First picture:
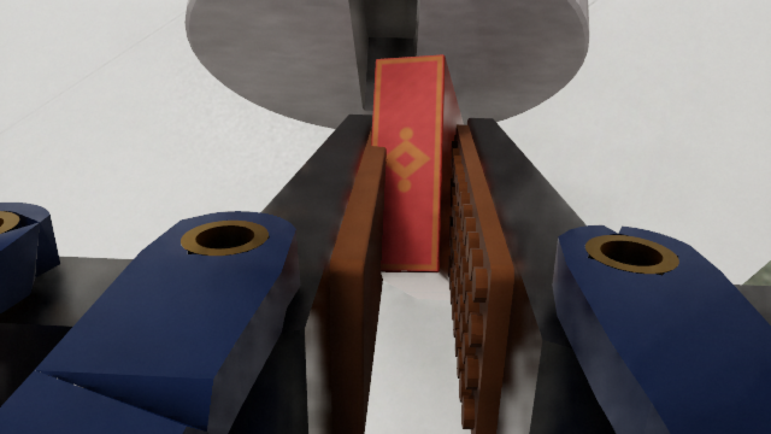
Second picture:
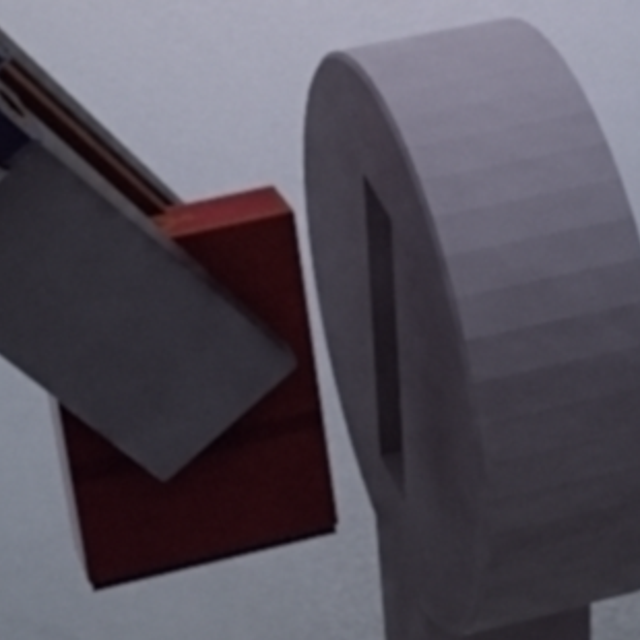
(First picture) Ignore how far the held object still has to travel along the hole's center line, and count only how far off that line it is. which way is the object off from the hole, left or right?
right

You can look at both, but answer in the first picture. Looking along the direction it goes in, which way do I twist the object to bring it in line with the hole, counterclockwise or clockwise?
Twist it 12° clockwise.

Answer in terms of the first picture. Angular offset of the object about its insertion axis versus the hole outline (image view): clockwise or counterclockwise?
counterclockwise

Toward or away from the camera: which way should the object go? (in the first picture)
Away from the camera

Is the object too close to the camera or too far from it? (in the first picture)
Too close
